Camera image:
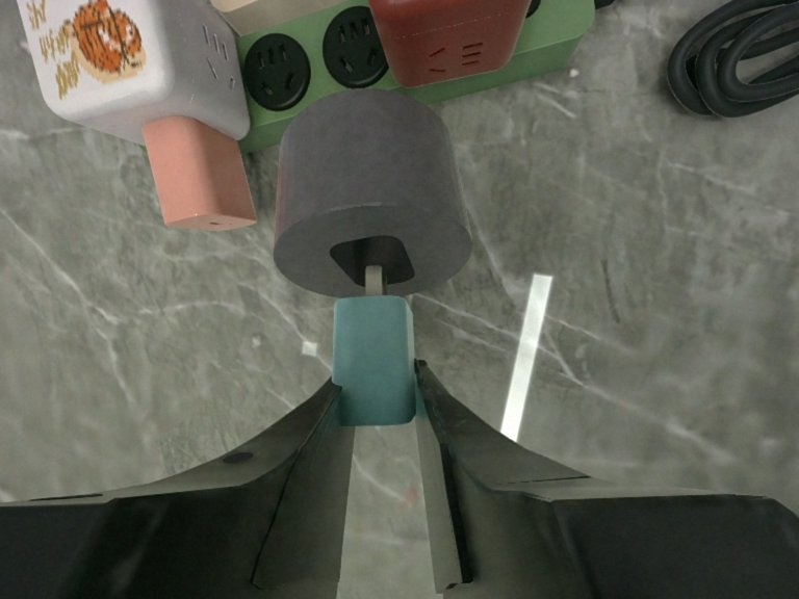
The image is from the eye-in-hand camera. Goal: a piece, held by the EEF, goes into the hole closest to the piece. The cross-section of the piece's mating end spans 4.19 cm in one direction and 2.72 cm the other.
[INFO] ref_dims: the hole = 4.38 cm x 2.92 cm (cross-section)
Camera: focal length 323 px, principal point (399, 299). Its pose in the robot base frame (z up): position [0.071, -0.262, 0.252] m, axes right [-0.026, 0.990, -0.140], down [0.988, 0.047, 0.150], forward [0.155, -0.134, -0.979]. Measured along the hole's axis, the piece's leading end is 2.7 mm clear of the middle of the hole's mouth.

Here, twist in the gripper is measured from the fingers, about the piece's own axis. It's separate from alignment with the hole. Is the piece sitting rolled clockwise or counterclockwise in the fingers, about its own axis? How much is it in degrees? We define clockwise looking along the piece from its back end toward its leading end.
9° counterclockwise
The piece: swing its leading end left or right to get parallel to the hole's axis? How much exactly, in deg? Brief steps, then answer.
Leading end at (376, 270)
50 mm back along its center line: (377, 394)
If it were straight, that would be at (384, 393)
The difference has a component of 7.2 px left
At about 2.67 px/mm, that's 7.2 / 2.67 = 2.7 mm
Its back end leans asin(2.7 / 50) = 3° that way, so its leading end points right
=> 3° left
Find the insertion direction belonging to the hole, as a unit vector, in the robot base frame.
[-0.86, -0.18, -0.48]
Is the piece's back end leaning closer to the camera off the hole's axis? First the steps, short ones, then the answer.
If it were straight, the piece would be seen about 64° from end-on
It's seen about 72° from end-on
Its back end leans 72 - 64 = 8° farther from the camera, so its leading end points closer to the camera
=> no
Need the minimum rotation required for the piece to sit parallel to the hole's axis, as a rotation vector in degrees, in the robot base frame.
[-1, -7, 4]
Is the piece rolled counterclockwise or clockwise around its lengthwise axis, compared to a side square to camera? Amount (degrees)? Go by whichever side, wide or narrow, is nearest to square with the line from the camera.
11° counterclockwise
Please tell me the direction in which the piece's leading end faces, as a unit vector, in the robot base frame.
[-0.92, -0.10, -0.37]
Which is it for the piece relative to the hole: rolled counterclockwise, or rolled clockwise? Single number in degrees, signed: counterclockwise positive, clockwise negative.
-5
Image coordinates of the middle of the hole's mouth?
(376, 265)
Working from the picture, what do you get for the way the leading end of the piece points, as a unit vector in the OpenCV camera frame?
[-0.02, -0.97, 0.23]
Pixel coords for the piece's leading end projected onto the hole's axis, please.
(376, 270)
